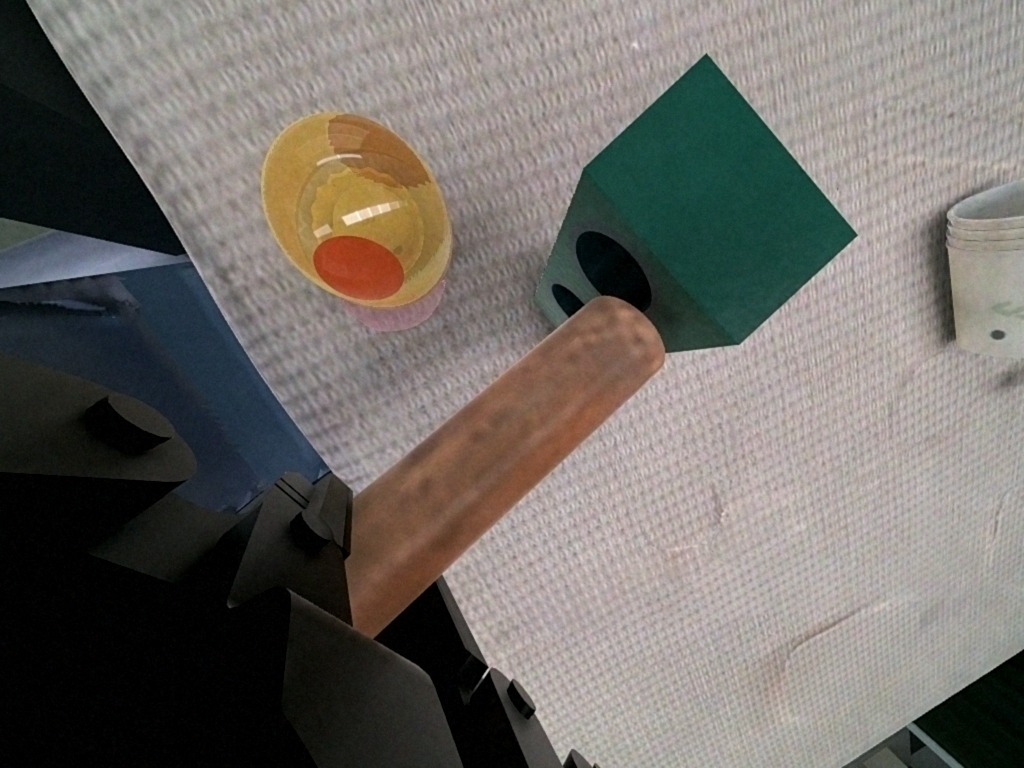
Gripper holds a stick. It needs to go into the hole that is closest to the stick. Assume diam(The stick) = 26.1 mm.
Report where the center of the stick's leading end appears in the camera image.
(623, 335)
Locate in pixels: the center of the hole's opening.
(610, 275)
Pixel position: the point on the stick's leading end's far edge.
(604, 348)
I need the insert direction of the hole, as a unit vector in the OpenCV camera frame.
[0.73, -0.68, -0.01]
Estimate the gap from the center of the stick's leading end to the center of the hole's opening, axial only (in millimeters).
9
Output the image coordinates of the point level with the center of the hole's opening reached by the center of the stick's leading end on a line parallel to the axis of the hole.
(649, 311)
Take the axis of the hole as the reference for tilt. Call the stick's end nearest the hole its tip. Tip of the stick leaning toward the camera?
No
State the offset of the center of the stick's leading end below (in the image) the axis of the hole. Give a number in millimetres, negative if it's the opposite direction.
15
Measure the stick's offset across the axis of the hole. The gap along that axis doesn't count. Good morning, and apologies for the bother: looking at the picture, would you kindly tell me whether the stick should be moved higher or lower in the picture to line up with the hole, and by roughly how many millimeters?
Higher, by 15 mm
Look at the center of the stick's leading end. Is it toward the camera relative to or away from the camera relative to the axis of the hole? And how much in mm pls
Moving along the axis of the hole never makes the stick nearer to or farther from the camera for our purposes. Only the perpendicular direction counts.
1 mm toward
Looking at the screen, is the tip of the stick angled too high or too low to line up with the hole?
Too low
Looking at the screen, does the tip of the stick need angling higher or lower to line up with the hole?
Higher
